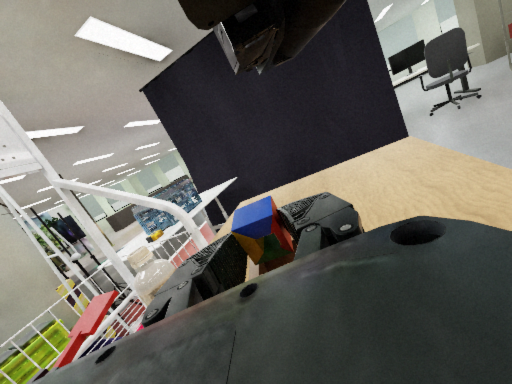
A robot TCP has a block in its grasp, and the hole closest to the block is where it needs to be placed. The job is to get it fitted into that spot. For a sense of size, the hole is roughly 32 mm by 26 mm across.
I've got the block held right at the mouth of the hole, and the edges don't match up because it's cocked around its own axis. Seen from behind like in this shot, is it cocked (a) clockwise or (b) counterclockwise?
a
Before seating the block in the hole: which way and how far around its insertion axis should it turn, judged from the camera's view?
counterclockwise 6°
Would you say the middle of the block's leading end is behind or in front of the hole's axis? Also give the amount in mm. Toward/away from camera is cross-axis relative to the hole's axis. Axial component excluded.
5 mm behind
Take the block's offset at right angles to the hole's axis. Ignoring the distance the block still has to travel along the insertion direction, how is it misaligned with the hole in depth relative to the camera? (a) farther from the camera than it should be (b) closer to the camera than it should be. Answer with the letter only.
a
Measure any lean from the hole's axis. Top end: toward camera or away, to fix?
away
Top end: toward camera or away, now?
toward
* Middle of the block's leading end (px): (273, 247)
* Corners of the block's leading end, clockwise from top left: (255, 242), (289, 230), (294, 252), (255, 265)
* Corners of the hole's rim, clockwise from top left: (258, 254), (294, 239), (301, 257), (258, 275)
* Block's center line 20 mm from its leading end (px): (261, 228)
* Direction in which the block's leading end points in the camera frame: [0.45, 0.78, 0.44]
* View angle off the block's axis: 49°
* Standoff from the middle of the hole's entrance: 6 mm
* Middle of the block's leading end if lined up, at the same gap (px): (274, 249)
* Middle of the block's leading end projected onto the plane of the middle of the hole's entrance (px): (276, 253)
